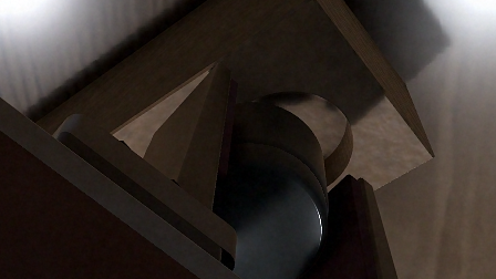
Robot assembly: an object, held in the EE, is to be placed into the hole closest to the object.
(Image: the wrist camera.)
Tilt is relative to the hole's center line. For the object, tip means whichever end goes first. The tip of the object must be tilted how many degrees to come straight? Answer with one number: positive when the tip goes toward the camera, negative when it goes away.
+10°

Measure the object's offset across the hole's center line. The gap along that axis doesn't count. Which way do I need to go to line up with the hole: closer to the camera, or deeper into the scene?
Deeper into the scene.

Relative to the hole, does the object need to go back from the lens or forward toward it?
Back from the lens, 9.6 mm.

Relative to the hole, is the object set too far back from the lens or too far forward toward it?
Too far forward toward the lens, 9.6 mm.

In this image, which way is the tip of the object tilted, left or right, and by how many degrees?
Right, 4 degrees

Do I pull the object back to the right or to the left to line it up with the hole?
right

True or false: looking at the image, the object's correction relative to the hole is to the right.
True
